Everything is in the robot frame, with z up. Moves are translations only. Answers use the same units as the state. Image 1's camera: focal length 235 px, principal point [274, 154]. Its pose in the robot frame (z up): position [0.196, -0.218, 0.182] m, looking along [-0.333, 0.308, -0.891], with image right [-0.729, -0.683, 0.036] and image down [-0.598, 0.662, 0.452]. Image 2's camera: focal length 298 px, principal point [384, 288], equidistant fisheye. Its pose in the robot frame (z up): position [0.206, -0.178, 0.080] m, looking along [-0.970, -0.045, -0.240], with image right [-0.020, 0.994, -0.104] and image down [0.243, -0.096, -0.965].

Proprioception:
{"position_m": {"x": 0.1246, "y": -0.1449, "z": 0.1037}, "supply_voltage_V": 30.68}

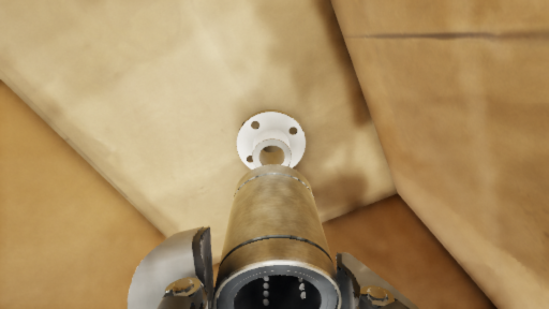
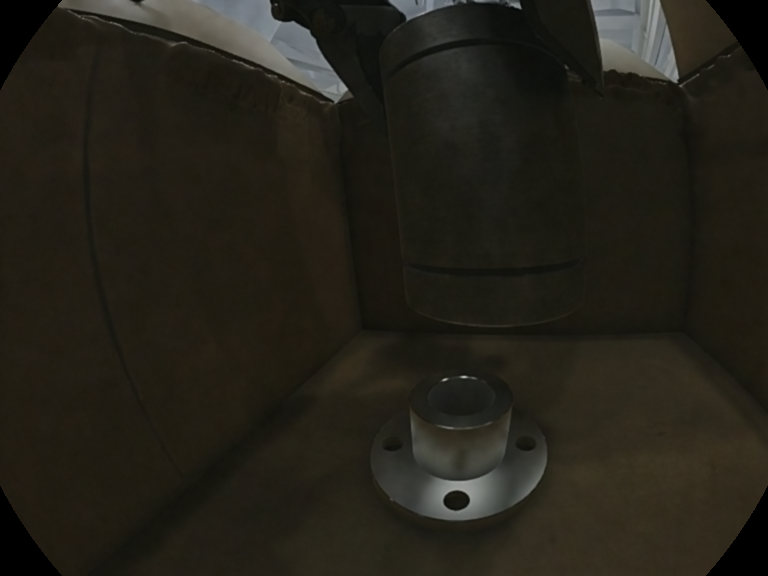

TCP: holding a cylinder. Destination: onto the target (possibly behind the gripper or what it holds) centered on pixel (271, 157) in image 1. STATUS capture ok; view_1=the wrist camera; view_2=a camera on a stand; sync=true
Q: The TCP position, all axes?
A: {"x": 0.1246, "y": -0.1449, "z": 0.1037}
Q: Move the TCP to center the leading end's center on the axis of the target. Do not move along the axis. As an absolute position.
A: {"x": 0.1369, "y": -0.1579, "z": 0.1037}
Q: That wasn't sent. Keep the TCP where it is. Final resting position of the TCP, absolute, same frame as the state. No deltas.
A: {"x": 0.1246, "y": -0.1449, "z": 0.1037}
